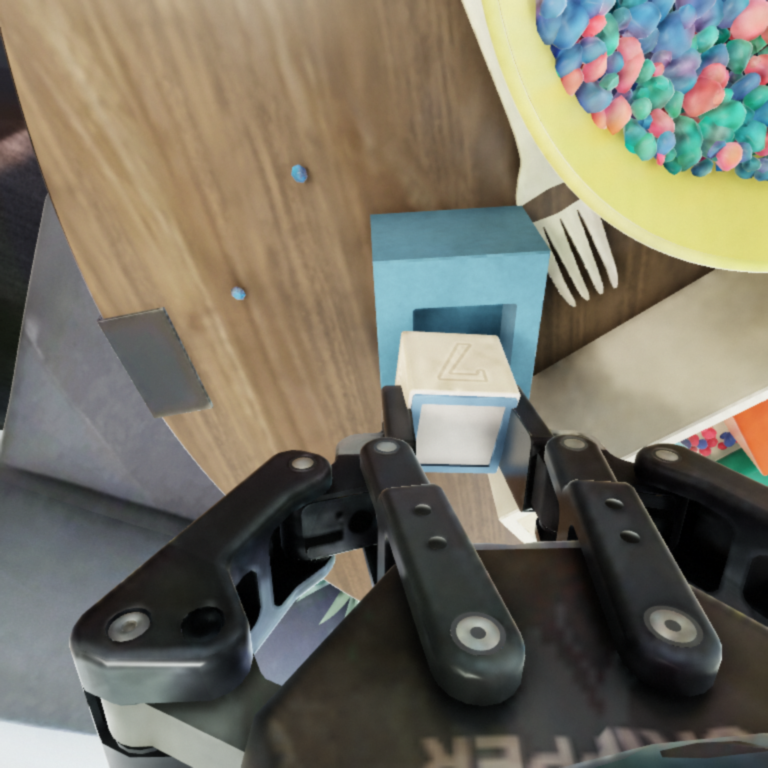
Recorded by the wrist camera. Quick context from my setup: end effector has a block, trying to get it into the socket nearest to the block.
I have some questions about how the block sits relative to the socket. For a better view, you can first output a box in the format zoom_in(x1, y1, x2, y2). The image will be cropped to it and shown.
zoom_in(300, 230, 580, 510)
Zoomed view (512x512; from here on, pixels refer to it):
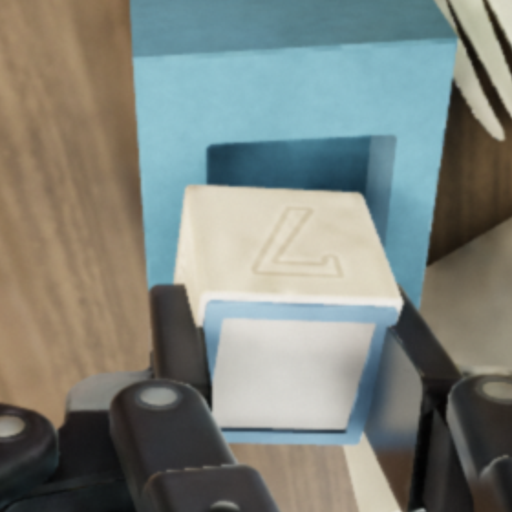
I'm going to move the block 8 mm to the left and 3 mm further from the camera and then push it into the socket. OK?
No. That move goes the wrong way. Roll the block 8° anticlockwise, as seen from its tail end. Move the block 8 mm to the right and 3 mm further from the camera. Then guide it straight in.
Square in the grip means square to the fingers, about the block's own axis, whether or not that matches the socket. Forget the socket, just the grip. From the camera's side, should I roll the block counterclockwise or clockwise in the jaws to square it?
counterclockwise
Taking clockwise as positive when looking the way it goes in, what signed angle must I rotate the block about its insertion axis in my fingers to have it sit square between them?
-4°
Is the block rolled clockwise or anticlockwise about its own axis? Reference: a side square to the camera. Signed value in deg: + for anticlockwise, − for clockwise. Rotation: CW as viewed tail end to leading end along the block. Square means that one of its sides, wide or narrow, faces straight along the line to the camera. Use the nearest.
-19
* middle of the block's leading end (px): (261, 259)
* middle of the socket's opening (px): (298, 218)
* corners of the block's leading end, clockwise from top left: (184, 181), (363, 189), (328, 327), (167, 323)
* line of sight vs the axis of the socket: 36°
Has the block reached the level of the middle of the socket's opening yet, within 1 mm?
no
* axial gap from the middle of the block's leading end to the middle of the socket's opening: 13 mm
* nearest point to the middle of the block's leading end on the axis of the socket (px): (309, 260)
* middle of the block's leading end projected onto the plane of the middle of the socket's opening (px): (252, 216)
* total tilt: 1°
